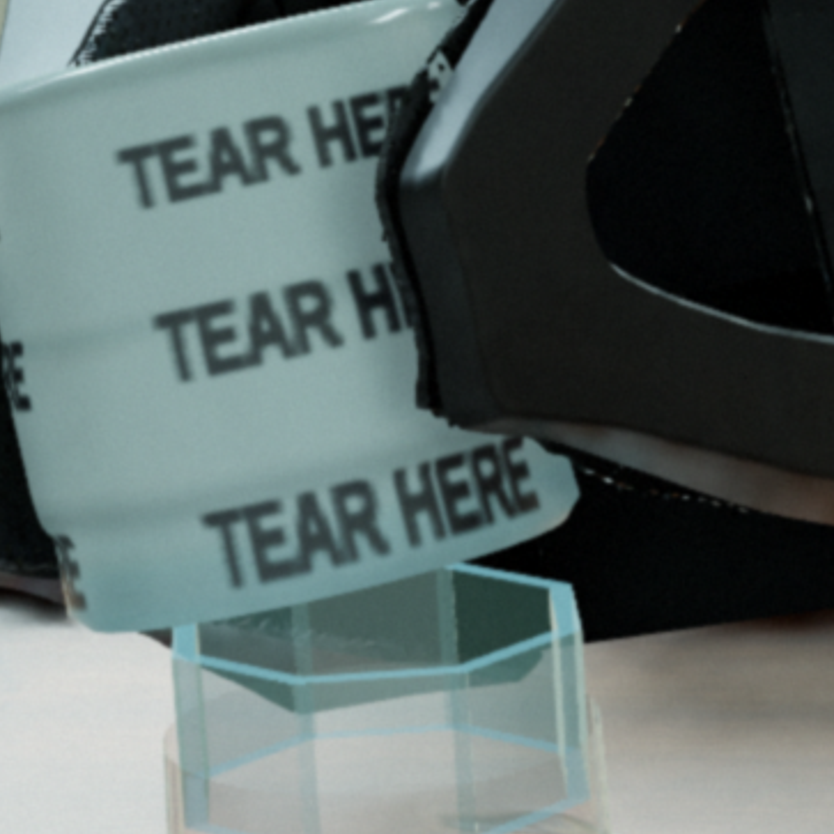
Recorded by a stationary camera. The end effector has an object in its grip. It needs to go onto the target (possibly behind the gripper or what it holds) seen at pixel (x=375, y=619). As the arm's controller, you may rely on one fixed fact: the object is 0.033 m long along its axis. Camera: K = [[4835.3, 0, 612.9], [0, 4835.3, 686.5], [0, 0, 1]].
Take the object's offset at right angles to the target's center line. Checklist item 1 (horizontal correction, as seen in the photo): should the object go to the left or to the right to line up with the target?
Right
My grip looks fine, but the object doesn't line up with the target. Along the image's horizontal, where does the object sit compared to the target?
To the left of it.
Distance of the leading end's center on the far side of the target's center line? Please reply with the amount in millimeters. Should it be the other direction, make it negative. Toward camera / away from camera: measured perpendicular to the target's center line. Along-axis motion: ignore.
-2.6
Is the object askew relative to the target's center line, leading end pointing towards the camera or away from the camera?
towards
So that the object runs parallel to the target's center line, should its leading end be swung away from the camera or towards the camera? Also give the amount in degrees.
9.8 degrees away
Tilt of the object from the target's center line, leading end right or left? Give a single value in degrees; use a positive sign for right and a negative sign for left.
9.3
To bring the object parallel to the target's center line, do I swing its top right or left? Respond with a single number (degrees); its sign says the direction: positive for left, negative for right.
-9.3
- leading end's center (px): (328, 571)
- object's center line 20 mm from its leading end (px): (251, 247)
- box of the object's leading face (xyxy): [74, 508, 584, 638]
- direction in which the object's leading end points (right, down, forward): [0.22, 0.97, 0.13]
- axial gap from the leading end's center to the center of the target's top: 4.0 mm
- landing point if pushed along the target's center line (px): (332, 634)
